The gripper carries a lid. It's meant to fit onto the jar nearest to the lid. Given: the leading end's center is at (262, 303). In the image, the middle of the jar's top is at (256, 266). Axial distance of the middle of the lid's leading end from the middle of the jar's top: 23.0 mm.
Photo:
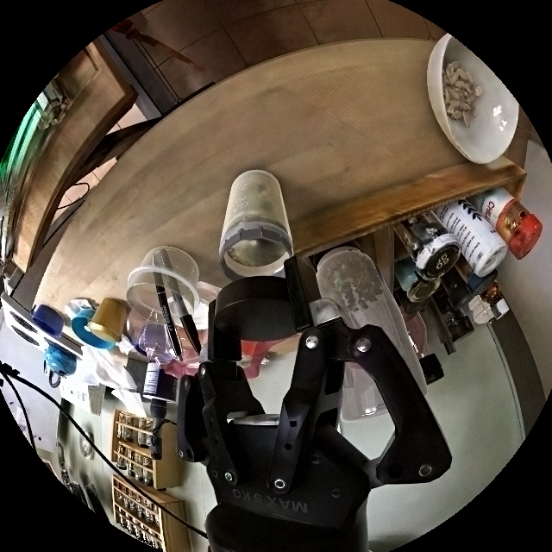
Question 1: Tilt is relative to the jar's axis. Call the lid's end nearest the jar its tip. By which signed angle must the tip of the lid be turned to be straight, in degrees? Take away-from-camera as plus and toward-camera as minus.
+3°
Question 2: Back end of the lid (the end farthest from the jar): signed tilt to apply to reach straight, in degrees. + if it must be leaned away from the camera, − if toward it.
-3°
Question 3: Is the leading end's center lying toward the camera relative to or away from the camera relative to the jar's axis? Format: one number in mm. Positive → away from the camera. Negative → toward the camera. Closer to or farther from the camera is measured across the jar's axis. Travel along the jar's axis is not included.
7
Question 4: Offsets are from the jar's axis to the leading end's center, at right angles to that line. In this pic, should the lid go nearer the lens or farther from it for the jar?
Nearer
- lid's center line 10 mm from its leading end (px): (262, 319)
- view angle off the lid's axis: 59 deg
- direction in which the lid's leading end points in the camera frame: [-0.06, -0.78, 0.63]
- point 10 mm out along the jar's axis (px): (256, 278)
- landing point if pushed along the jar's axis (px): (260, 274)
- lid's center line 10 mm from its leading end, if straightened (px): (262, 319)
